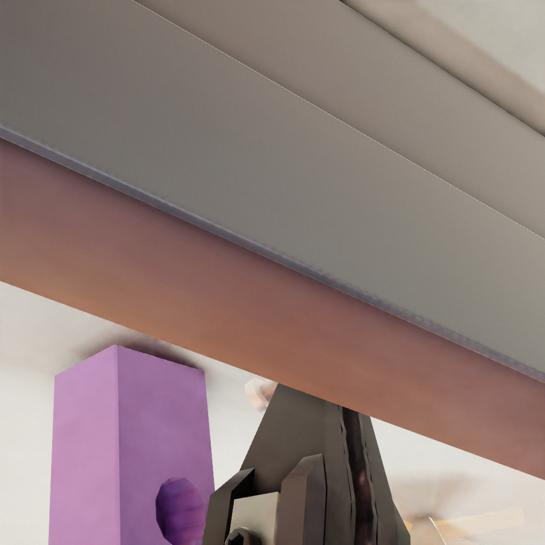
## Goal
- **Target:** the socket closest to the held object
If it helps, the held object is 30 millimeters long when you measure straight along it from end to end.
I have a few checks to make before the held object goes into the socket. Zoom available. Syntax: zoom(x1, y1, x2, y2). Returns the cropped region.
zoom(40, 245, 340, 545)
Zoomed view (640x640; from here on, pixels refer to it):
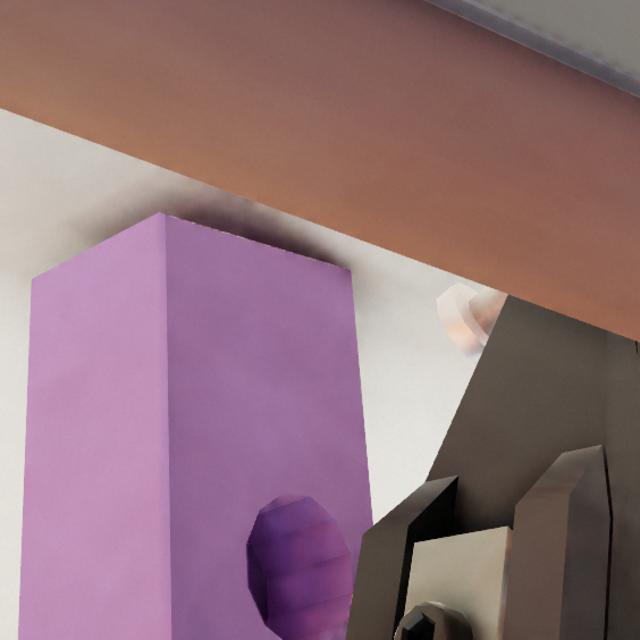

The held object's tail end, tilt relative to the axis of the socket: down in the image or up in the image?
up

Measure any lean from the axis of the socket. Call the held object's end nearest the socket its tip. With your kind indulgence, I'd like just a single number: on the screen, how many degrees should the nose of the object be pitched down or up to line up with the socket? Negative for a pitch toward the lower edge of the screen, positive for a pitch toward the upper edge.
+18°

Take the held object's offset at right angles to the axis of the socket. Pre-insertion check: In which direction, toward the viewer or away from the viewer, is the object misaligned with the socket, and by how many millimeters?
Toward the viewer, 1.1 mm

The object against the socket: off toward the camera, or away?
toward the camera

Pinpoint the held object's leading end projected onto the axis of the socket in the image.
x=530, y=498

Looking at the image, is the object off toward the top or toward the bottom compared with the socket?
It's off toward the top of the image.

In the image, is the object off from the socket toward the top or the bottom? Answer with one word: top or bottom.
top

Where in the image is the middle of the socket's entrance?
x=301, y=569

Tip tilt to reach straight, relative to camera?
13° away from the camera.

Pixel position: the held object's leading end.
x=471, y=336

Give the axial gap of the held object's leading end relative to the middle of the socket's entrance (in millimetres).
30.7 mm

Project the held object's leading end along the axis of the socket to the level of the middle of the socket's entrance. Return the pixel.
x=252, y=421

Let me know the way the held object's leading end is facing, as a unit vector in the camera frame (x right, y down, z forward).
[-0.74, 0.65, 0.19]
